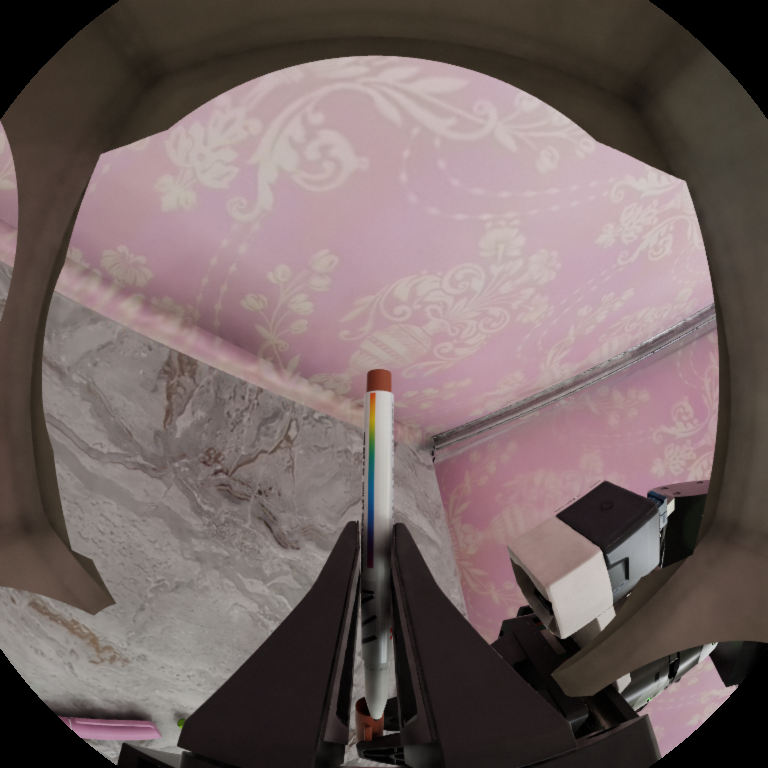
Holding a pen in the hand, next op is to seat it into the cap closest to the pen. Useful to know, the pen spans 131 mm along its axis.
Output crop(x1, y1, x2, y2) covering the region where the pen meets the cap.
crop(320, 638, 450, 768)
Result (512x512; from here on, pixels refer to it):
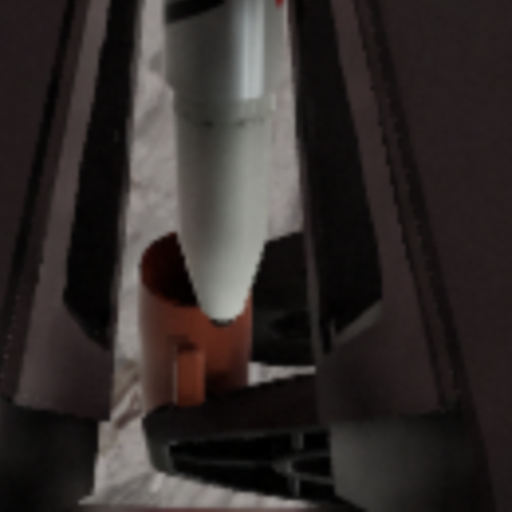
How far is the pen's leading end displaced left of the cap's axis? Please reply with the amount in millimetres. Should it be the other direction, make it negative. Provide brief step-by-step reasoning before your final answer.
Leading end at x=222, y=326, cap at x=194, y=267
Gap along the axis ≈ 2.9 mm
Pushed straight in, it lands at x=221, y=338
Its miss has a component of 28.0 px right
Scale that way ≈ 10.56 px/mm
Offset = 28.0 / 10.56 = 2.7 mm
Answer: -2.7
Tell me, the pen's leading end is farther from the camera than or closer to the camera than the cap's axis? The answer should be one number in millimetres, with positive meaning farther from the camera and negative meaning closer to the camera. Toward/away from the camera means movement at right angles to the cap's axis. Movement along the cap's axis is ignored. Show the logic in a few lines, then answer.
Leading end at x=222, y=326, cap at x=194, y=267
Gap along the axis ≈ 2.9 mm
Pushed straight in, it lands at x=221, y=338
Its miss has a component of 70.4 px closer to the camera
Scale that way ≈ 7.65 px/mm
Offset = 70.4 / 7.65 = 9.2 mm
Answer: -9.2
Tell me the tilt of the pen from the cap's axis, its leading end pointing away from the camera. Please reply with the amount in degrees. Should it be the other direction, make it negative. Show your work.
If it were straight, the pen would be seen about 29° from end-on
It's seen about 48° from end-on
Its tail end leans 48 - 29 = 19° farther from the camera, so its leading end points closer to the camera
Answer: -19
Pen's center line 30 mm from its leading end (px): x=222, y=91
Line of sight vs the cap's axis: 31°
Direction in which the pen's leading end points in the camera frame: [-0.01, 0.95, -0.31]
